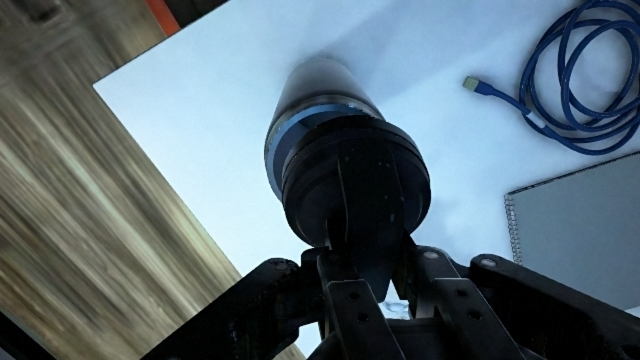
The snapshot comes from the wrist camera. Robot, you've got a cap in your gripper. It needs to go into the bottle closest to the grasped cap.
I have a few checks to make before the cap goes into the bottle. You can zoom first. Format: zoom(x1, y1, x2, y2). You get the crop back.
zoom(170, 20, 500, 350)
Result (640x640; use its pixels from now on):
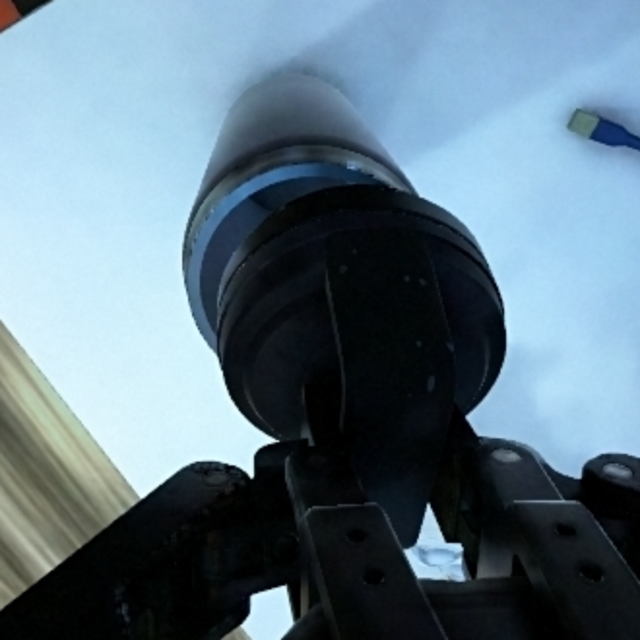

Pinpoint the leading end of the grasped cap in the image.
(350, 287)

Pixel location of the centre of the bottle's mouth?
(312, 287)

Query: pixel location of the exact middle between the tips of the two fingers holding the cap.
(367, 417)

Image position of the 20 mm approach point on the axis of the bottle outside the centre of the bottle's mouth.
(316, 314)

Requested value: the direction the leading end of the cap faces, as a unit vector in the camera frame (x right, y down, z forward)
[-0.05, -0.65, 0.76]

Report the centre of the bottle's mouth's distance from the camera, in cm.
21.5 cm

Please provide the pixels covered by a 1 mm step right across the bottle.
3.2

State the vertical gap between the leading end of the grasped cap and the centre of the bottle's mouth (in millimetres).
11.6

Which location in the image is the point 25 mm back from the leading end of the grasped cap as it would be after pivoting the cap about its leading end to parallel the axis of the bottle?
(360, 324)

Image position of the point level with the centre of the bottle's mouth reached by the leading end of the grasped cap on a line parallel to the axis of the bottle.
(346, 273)

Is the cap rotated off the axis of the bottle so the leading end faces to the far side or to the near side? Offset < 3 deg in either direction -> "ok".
near side

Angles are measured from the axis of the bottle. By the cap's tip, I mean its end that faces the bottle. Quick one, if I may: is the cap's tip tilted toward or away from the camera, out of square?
Toward

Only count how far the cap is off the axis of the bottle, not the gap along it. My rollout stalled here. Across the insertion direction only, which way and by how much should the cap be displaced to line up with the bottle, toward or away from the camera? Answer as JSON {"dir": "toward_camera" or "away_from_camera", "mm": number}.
{"dir": "away_from_camera", "mm": 2.3}

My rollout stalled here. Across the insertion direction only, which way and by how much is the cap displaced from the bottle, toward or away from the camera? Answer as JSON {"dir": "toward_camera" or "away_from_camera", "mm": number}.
{"dir": "toward_camera", "mm": 2.3}

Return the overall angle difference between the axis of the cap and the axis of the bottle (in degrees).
16
